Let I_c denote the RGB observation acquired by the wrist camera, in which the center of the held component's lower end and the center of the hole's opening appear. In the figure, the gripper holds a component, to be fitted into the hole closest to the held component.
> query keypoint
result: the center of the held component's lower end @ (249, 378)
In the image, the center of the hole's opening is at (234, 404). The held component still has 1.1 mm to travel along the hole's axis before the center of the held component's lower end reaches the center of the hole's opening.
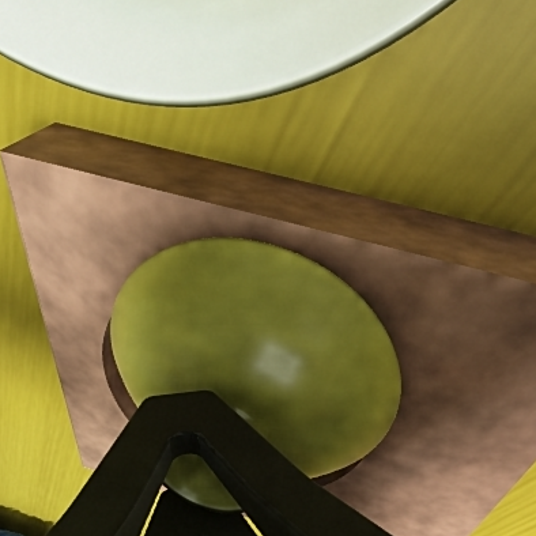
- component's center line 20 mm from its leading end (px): (225, 433)
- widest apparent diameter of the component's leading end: 301 px
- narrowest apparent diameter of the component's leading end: 220 px
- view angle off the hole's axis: 47°
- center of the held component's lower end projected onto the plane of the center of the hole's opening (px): (251, 376)
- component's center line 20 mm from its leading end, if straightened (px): (225, 433)

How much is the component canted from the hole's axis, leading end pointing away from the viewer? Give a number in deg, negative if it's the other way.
-1

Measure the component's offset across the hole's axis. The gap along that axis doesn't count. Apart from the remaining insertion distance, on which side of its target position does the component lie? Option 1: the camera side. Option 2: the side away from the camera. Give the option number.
1

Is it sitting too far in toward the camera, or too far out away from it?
Too far in toward the camera

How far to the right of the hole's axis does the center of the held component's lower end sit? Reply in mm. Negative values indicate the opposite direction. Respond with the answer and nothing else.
1.0

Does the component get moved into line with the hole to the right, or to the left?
left
